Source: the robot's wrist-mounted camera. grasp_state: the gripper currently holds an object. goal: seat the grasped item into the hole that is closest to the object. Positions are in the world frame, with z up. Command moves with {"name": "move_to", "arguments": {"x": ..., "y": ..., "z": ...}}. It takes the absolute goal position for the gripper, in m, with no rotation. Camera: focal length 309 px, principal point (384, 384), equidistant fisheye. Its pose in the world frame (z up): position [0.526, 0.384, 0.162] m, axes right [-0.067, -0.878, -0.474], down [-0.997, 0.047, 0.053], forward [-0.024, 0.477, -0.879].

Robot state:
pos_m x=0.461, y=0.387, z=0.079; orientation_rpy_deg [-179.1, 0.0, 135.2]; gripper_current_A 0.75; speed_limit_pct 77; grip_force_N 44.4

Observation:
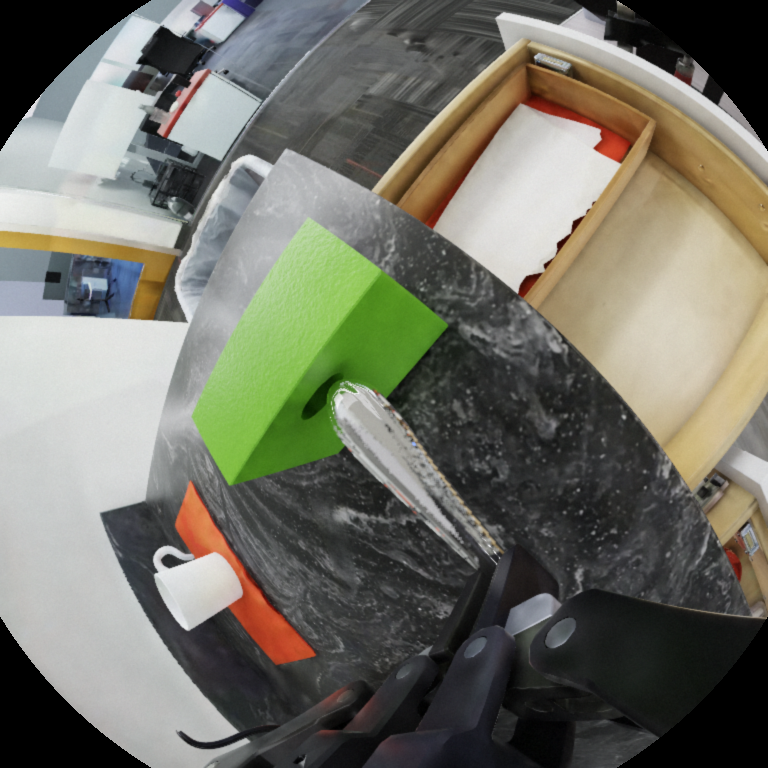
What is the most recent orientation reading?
[-179.1, 0.0, 135.2]
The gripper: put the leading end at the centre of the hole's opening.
{"name": "move_to", "arguments": {"x": 0.457, "y": 0.395, "z": 0.076}}
